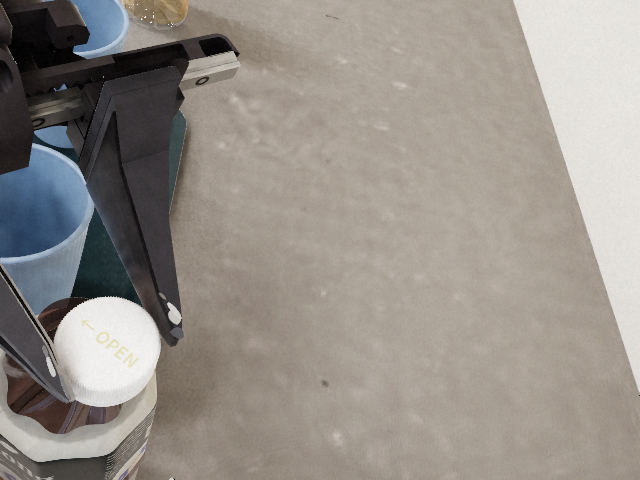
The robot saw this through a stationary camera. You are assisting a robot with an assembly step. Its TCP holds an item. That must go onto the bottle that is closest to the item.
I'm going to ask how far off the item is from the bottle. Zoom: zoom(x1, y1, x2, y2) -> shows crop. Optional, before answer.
zoom(0, 230, 250, 480)
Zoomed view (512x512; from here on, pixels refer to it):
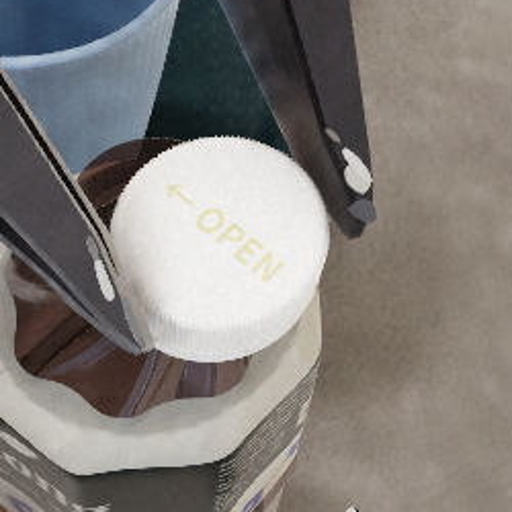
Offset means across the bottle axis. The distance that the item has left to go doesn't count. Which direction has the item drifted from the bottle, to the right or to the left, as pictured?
It has drifted to the right.
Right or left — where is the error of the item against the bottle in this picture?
Right
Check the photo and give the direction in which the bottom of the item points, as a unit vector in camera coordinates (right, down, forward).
[-0.34, 0.50, 0.79]
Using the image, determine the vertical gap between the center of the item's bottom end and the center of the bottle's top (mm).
2.9
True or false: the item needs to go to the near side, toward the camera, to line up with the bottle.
False
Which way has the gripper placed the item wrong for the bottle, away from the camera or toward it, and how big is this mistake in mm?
Toward the camera, 11.6 mm.
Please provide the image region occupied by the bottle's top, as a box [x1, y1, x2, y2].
[66, 136, 234, 278]
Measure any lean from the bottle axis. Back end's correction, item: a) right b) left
b
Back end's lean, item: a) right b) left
a
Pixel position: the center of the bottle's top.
(152, 205)
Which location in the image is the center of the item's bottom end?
(216, 265)
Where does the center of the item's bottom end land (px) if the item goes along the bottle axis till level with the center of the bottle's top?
(215, 272)
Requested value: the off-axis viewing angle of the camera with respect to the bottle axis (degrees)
27
